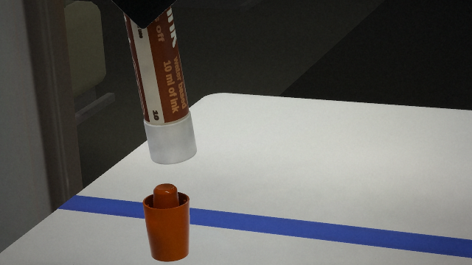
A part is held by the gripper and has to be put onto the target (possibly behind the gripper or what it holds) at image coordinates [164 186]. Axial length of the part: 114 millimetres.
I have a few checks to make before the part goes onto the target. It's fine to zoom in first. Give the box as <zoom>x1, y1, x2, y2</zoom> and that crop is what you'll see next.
<zoom>110, 60, 250, 200</zoom>
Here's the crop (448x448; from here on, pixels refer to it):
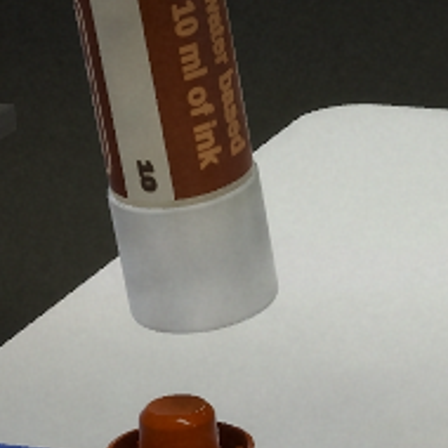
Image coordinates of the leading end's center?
(205, 300)
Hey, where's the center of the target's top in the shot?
(176, 405)
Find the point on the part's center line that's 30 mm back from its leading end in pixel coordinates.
(162, 69)
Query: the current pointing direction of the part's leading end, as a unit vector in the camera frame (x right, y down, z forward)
[0.14, 0.90, 0.41]
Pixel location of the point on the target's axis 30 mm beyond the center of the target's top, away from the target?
(157, 167)
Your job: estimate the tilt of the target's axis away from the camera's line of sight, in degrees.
68 degrees
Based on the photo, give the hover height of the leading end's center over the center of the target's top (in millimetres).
11.5 mm
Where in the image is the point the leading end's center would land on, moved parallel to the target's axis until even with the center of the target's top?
(211, 390)
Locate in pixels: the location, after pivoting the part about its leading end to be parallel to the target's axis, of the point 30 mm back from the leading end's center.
(187, 60)
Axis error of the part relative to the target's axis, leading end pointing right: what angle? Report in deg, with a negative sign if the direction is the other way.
+6
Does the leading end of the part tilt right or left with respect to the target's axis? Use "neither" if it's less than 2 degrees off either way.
right
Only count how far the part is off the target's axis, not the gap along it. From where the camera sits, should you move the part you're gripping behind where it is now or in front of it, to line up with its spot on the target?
In front
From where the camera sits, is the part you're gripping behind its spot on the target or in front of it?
Behind
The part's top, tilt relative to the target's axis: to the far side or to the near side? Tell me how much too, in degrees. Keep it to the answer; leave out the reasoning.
near side, 4 degrees
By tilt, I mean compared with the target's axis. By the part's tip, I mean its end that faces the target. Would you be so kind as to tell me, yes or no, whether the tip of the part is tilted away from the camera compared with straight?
Yes
